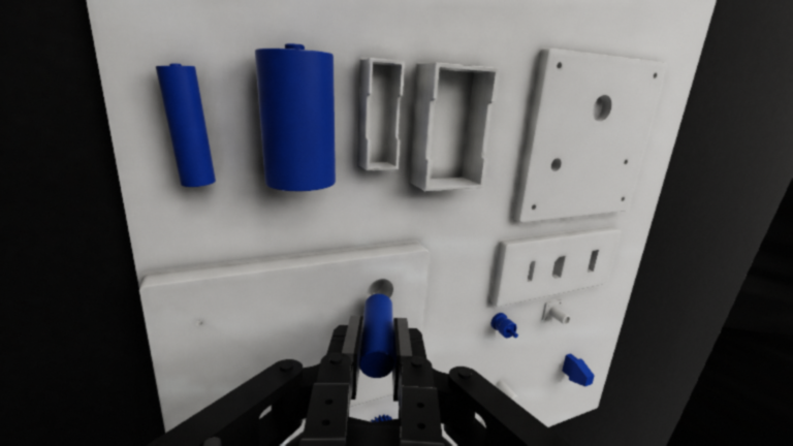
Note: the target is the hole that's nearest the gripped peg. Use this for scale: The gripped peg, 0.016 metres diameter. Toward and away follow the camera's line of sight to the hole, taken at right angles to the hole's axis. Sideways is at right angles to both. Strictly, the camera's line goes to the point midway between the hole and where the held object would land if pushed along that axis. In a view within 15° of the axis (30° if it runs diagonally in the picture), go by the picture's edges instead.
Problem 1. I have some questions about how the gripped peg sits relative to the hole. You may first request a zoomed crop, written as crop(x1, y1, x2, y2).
crop(330, 240, 480, 390)
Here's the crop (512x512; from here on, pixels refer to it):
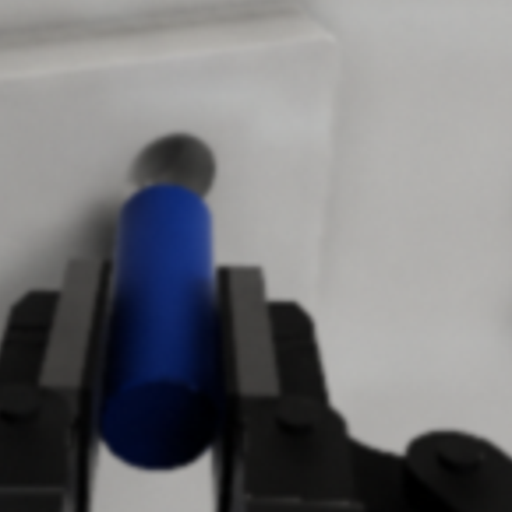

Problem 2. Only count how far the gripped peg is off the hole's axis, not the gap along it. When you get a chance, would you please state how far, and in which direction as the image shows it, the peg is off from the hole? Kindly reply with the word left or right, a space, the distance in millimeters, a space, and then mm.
left 5 mm

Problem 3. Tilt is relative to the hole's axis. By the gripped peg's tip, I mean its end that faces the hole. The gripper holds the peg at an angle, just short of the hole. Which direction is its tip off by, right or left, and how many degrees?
Right, 19 degrees

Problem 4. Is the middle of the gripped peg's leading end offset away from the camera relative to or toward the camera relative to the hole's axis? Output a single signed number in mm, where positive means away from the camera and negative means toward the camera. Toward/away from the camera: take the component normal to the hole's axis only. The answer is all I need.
+1

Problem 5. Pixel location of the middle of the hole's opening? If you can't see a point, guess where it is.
(170, 178)

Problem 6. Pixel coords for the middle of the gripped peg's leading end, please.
(165, 223)

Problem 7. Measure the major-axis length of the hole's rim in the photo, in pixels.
98 px

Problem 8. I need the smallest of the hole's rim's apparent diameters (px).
77 px

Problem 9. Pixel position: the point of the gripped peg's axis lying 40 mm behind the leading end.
(160, 381)

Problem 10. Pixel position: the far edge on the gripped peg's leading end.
(187, 258)

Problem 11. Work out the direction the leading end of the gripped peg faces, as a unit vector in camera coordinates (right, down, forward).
[-0.03, -0.36, 0.93]

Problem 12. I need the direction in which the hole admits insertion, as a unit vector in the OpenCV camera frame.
[-0.40, -0.32, 0.86]

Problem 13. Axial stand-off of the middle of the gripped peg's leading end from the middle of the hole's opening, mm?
8 mm

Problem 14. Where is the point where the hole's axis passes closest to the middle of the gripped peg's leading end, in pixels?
(188, 200)

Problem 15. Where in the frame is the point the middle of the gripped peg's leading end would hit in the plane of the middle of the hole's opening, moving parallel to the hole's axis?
(148, 200)

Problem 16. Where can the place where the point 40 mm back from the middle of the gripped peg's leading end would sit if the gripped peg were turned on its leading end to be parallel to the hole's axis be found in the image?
(267, 364)
